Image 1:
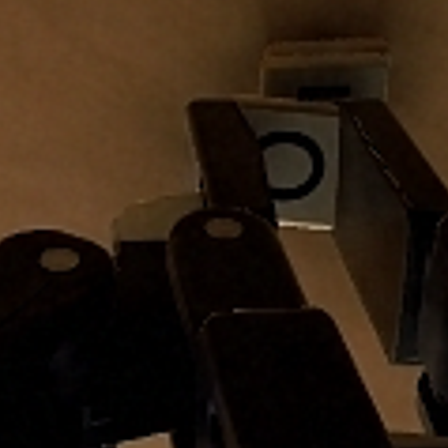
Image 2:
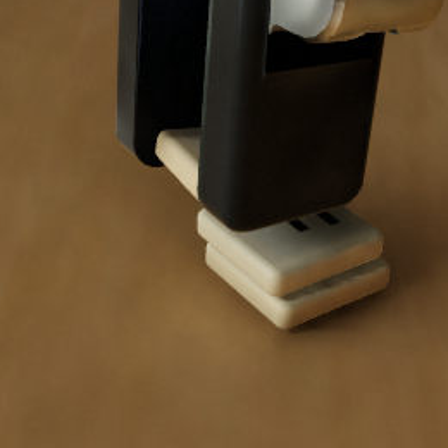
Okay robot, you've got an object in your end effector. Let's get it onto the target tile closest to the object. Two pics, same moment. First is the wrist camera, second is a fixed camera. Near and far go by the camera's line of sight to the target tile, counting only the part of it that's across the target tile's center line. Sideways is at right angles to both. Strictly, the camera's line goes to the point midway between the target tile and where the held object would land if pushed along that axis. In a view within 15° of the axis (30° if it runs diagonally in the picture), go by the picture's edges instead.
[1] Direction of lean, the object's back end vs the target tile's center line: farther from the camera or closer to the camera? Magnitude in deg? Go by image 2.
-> 7° farther

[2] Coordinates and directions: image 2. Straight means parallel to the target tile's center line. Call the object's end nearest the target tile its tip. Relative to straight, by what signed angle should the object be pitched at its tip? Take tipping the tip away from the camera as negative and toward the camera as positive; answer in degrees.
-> -7°

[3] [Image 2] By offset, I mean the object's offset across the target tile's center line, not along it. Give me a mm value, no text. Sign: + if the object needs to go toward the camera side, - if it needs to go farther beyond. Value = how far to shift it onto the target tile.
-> 3.8

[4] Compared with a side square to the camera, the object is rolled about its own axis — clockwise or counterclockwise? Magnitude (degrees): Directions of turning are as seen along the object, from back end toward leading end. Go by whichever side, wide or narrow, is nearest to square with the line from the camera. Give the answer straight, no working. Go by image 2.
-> 30° counterclockwise

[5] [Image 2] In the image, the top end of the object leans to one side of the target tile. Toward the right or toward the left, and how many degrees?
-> Toward the right, 7°

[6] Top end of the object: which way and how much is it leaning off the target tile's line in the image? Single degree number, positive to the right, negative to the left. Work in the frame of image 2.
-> 7°

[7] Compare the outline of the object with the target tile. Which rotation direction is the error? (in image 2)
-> Clockwise

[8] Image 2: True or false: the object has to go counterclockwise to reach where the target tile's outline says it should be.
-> True.
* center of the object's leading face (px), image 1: (279, 157)
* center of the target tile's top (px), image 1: (323, 119)
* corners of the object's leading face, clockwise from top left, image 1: (226, 90), (352, 104), (330, 222), (207, 209)
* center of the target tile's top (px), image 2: (291, 220)
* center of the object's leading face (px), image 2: (238, 175)
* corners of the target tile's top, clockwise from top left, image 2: (192, 207), (305, 173), (389, 233), (274, 277)
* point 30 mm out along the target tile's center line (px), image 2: (307, 13)
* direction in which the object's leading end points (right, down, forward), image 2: [-0.24, 0.90, 0.36]
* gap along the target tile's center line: 4.3 mm
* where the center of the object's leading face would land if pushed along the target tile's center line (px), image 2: (237, 203)
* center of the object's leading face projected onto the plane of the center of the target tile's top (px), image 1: (273, 143)

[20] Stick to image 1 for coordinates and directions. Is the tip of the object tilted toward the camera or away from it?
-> away
